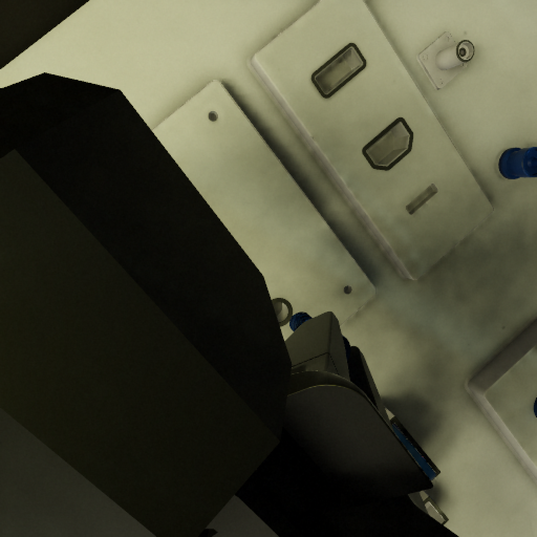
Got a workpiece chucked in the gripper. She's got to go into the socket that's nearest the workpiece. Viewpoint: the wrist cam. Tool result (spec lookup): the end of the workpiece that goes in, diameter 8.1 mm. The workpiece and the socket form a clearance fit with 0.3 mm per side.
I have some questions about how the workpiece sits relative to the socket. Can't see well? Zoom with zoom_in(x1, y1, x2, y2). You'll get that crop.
zoom_in(230, 250, 340, 360)
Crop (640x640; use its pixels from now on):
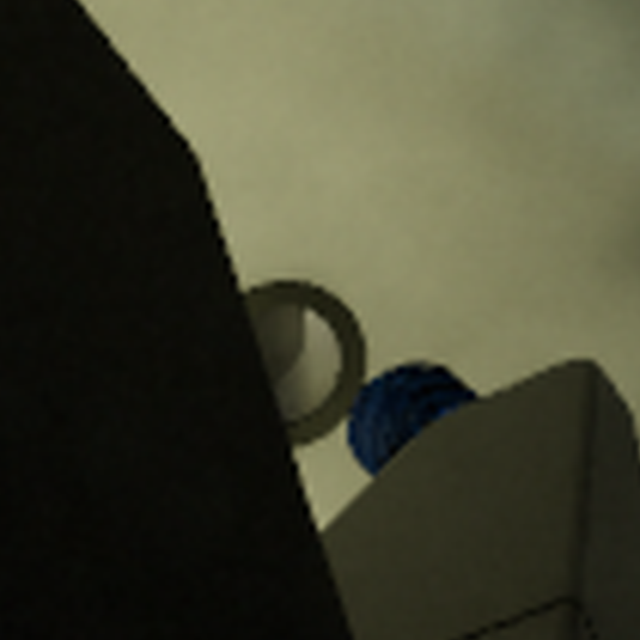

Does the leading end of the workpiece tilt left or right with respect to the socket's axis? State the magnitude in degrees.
Hard to tell from this view: probably between 29.0 degrees left and 7.0 degrees right. I'd look again from closer, or from another side.

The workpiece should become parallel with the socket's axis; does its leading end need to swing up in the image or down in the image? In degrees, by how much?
Unclear from this view: probably between 27.0 degrees up and 9.0 degrees down. A closer look or another angle would help.

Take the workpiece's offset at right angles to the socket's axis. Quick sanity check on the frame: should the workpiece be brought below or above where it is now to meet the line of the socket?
Below
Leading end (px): (406, 419)
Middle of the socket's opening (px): (282, 366)
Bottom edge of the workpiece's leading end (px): (404, 482)
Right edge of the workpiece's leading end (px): (468, 414)
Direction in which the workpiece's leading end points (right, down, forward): [-0.30, -0.24, 0.92]
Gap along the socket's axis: 0.0285 m
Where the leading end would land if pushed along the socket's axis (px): (289, 314)
